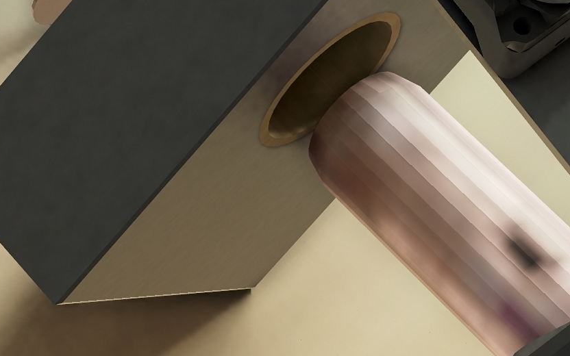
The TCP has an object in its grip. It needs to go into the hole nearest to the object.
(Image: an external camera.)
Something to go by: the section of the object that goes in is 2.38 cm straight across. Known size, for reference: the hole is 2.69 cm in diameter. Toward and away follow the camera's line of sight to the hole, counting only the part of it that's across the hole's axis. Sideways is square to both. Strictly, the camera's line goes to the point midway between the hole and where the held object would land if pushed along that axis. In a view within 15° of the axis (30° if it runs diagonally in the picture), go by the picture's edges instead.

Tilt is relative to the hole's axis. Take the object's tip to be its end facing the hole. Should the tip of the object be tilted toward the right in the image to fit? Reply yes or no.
yes
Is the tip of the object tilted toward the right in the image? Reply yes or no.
no
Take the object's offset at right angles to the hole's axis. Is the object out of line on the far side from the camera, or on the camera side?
On the far side from the camera, 19.2 mm.
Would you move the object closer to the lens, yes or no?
Yes
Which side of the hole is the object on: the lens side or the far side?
the far side
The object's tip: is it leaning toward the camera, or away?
away
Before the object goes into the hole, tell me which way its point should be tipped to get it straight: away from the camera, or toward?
Toward
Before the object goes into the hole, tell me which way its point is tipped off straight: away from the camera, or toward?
Away
